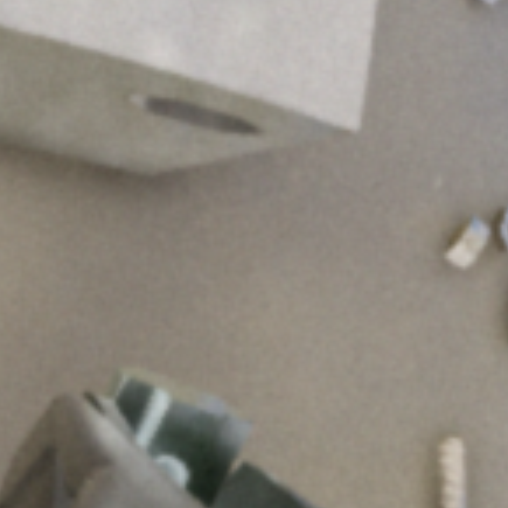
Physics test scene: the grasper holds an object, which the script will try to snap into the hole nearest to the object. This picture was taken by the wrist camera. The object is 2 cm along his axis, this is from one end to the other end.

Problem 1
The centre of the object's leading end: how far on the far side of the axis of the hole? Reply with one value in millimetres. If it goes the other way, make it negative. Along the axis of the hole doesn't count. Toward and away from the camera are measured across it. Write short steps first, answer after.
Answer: Leading end at (186, 392), hole at (196, 115)
Gap along the axis ≈ 35.9 mm
Pushed straight in, it lands at (240, 100)
Its miss has a component of 23.3 px nearer to the camera
Scale that way ≈ 1.93 px/mm
Offset = 23.3 / 1.93 = 12.1 mm
=> -12.1

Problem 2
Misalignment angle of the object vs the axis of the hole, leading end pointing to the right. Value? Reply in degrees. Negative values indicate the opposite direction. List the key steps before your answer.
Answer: Leading end at (186, 392)
10 mm back along its center line: (150, 464)
If it were straight, that would be at (170, 472)
The difference has a component of 21.2 px to the left
At about 8.23 px/mm, that's 21.2 / 8.23 = 2.6 mm
Its rear end leans asin(2.6 / 10) = 15° that way, so its leading end points to the right
=> 15

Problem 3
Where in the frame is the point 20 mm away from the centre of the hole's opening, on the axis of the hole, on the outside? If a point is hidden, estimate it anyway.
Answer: (169, 258)

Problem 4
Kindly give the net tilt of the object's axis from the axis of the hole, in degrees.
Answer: 16°
